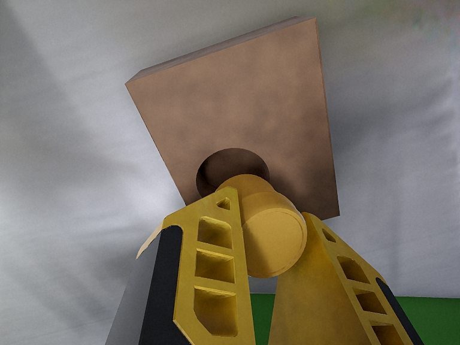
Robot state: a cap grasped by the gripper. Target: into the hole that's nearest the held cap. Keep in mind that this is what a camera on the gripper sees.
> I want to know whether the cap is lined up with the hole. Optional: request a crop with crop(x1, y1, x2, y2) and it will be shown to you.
crop(130, 60, 340, 270)
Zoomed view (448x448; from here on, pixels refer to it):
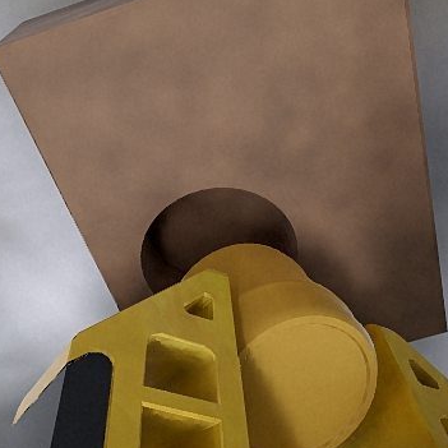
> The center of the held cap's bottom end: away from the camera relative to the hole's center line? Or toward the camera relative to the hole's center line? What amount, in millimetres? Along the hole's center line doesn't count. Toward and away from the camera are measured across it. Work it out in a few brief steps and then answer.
Leading end at (241, 313), hole at (219, 258)
Gap along the axis ≈ 10.0 mm
Pushed straight in, it lands at (236, 287)
Its miss has a component of 31.2 px away from the camera
Scale that way ≈ 3.44 px/mm
Offset = 31.2 / 3.44 = 9.1 mm
So: away, 9.1 mm
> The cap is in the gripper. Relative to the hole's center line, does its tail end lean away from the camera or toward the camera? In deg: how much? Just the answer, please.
toward, 11°
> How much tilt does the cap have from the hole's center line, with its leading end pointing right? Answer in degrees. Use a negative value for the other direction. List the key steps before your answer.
Leading end at (241, 313)
30 mm back along its center line: (292, 381)
If it were straight, that would be at (259, 414)
The difference has a component of 37.8 px right
At about 5.49 px/mm, that's 37.8 / 5.49 = 6.9 mm
Its tail end leans asin(6.9 / 30) = 13° that way, so its leading end points left
So: -13
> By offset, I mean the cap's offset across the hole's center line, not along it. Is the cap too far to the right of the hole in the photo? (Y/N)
Y
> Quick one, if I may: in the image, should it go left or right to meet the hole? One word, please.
left
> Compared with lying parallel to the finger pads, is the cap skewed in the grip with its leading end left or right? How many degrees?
left, 1°
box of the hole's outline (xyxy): [140, 188, 297, 320]
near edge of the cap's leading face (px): (227, 245)
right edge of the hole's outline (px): (297, 246)
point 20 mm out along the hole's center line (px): (227, 311)
